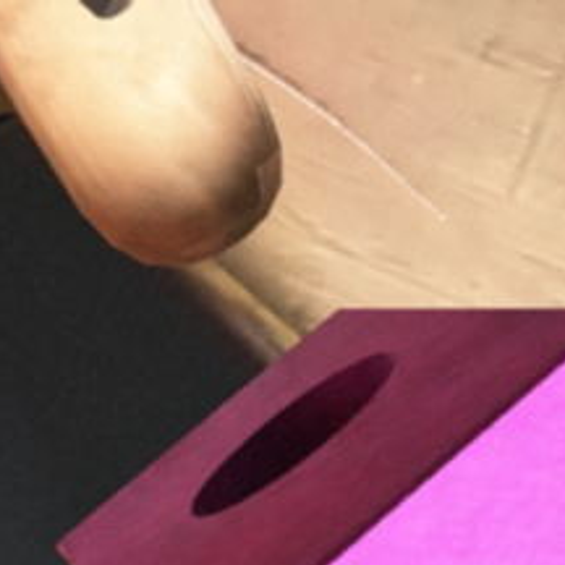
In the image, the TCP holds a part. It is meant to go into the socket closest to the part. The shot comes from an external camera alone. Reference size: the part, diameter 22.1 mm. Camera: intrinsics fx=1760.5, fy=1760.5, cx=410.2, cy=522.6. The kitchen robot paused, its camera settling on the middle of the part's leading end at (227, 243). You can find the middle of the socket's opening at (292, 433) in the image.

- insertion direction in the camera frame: [0.59, 0.76, 0.28]
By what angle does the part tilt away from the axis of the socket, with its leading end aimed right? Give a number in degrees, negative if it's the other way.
-6
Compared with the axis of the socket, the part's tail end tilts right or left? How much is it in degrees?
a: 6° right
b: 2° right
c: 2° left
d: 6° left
a
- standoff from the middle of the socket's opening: 20.0 mm
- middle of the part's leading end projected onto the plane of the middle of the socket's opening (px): (341, 391)
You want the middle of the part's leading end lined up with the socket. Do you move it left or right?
left
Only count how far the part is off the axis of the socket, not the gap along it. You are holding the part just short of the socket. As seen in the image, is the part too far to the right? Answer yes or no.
Yes
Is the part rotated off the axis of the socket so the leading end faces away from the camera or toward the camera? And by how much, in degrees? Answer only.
away, 3°
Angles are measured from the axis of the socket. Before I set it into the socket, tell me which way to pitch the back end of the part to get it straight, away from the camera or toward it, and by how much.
Away from the camera by 3°
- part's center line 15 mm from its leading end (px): (150, 118)
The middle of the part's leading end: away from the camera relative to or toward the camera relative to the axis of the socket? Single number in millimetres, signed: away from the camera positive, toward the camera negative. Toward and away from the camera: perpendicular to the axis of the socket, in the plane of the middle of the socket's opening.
1.5
